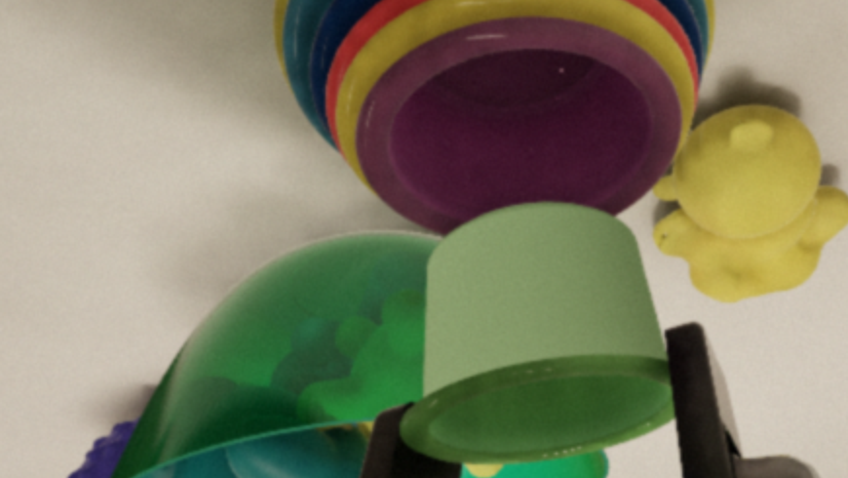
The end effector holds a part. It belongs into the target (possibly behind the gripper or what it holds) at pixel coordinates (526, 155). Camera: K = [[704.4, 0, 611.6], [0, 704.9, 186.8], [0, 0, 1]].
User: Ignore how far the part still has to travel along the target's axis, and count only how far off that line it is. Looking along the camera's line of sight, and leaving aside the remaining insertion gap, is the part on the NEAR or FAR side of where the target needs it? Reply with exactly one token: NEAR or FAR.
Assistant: FAR

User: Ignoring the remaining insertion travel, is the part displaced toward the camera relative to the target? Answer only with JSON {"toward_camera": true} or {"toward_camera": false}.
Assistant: {"toward_camera": false}

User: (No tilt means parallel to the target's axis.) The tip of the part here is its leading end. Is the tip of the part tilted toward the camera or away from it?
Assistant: toward

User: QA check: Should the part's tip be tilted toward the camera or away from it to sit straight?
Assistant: The tip should be tilted 4° away from the camera.
